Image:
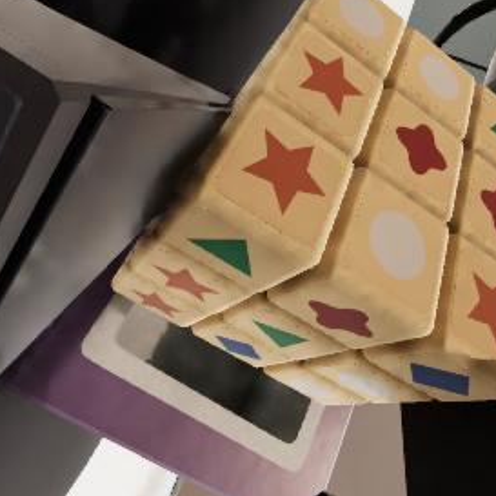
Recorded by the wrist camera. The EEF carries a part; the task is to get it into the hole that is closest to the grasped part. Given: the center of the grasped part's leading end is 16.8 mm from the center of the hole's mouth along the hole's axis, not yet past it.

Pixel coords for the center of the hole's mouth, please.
(261, 294)
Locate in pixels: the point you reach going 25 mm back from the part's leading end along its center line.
(319, 214)
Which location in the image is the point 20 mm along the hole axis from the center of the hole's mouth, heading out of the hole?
(300, 291)
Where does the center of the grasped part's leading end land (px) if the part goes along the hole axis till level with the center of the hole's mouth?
(241, 253)
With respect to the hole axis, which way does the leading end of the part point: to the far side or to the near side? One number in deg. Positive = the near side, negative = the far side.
-4
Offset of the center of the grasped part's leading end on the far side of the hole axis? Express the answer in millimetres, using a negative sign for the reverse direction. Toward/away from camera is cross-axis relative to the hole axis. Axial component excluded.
-5
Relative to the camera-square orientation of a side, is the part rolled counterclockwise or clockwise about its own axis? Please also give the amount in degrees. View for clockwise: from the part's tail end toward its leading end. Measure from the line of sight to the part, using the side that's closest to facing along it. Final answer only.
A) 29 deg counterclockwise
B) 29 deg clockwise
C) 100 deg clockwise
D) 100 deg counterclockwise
A
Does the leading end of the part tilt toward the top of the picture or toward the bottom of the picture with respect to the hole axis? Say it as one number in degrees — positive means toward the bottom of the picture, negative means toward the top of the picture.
9
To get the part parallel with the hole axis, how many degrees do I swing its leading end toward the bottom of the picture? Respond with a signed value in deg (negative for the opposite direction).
-9
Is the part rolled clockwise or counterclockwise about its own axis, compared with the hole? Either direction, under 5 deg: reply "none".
none
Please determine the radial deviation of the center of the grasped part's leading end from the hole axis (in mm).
14
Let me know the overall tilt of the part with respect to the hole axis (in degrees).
10
